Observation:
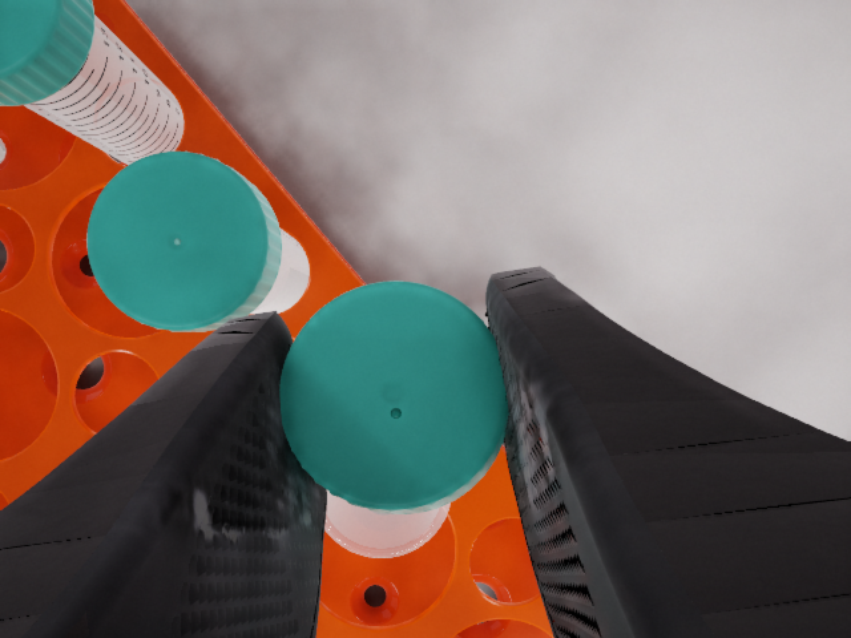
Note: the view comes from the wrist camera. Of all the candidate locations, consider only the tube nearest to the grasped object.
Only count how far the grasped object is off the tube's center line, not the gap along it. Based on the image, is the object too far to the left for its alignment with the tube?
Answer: No
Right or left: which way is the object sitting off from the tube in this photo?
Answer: right
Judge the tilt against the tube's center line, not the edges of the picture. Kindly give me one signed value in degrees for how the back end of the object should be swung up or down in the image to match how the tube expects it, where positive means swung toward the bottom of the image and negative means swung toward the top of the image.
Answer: +14°
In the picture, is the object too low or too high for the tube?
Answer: It's too high in the picture.
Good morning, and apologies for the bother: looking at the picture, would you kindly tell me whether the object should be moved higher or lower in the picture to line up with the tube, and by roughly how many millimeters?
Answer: Lower, by 11.0 mm
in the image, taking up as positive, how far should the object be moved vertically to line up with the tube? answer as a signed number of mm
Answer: -11.0 mm
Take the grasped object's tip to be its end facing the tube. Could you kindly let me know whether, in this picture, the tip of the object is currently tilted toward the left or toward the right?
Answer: The tip is tilted toward the right.
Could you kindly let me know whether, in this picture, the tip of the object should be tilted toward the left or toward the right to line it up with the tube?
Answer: The tip should be tilted toward the left.
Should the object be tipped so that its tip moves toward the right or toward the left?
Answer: Its tip should move toward the left.
